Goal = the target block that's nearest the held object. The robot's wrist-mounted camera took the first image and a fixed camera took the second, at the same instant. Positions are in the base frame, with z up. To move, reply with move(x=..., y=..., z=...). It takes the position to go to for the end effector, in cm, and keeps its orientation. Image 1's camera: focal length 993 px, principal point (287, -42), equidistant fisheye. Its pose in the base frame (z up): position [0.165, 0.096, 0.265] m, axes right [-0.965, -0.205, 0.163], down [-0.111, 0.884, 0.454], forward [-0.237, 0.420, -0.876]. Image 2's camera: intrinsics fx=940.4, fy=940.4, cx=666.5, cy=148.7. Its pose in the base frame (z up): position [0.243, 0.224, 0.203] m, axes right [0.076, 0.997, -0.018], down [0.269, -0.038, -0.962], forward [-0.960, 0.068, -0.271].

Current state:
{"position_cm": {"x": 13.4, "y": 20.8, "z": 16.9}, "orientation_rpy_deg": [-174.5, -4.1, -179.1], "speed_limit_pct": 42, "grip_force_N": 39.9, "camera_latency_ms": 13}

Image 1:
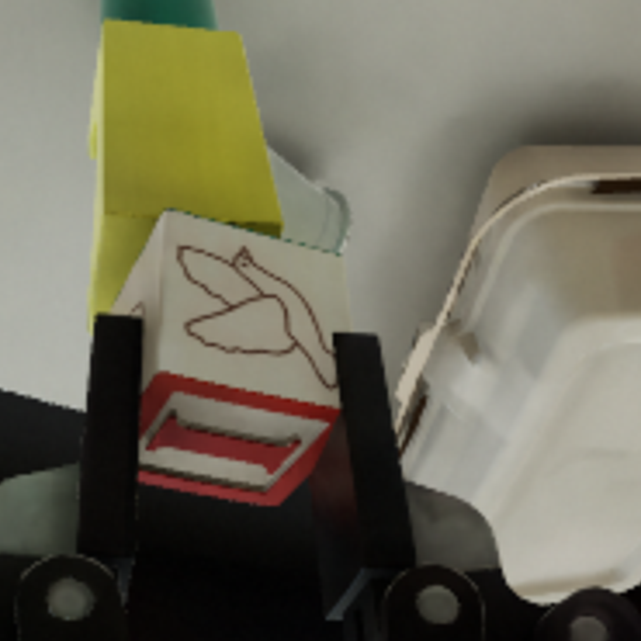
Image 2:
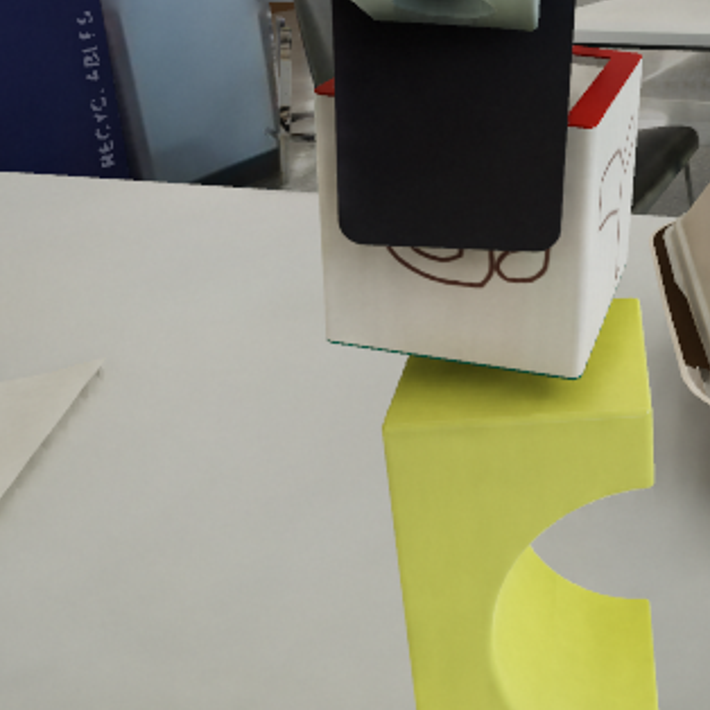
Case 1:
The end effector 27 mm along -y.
move(x=13.4, y=18.1, z=16.9)
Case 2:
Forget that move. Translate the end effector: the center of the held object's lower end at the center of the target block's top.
move(x=13.9, y=21.2, z=16.4)
